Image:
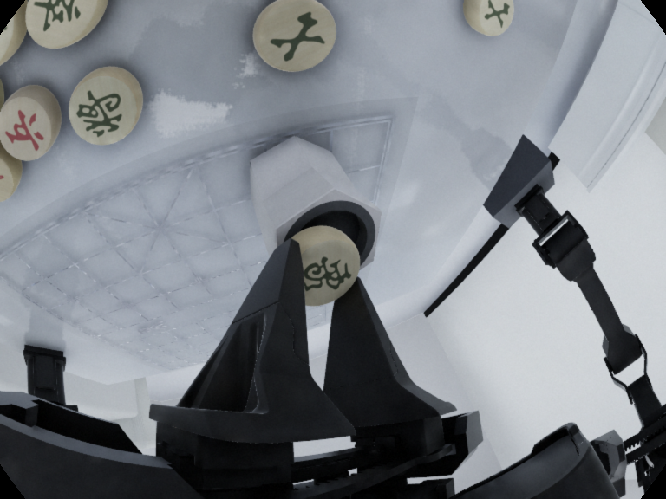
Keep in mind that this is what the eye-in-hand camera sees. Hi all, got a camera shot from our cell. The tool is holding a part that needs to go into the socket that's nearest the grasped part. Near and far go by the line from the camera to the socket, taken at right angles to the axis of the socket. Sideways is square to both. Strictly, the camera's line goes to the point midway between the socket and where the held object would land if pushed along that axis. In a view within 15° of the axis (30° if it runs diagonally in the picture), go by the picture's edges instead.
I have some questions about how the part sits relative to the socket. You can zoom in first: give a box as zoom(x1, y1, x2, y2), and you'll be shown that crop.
zoom(220, 190, 440, 410)
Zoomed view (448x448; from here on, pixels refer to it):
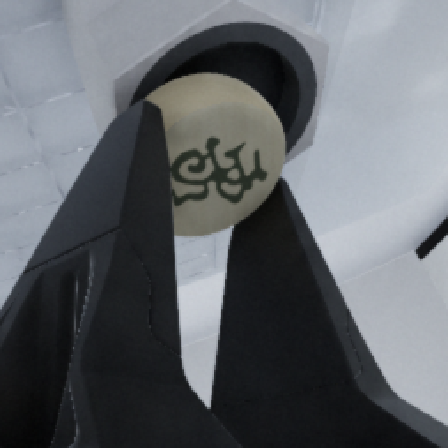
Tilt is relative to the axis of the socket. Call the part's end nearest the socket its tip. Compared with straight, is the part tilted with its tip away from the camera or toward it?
It's tilted with its tip away from the camera.
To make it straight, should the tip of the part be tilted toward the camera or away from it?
The tip should be tilted 2° toward the camera.
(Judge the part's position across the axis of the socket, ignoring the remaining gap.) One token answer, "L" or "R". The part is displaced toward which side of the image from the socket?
L
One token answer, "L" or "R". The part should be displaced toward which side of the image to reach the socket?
R
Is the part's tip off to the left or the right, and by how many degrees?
The left, 4°
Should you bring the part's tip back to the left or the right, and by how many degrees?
The right, 4°
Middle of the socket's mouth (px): [226, 117]
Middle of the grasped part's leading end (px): [190, 141]
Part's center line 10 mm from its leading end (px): [208, 166]
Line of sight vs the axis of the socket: 42°
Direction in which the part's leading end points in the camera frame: [-0.43, -0.49, 0.76]
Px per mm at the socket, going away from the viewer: 3.3
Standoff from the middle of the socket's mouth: 0.16 cm
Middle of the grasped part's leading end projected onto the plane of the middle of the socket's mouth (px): [188, 137]
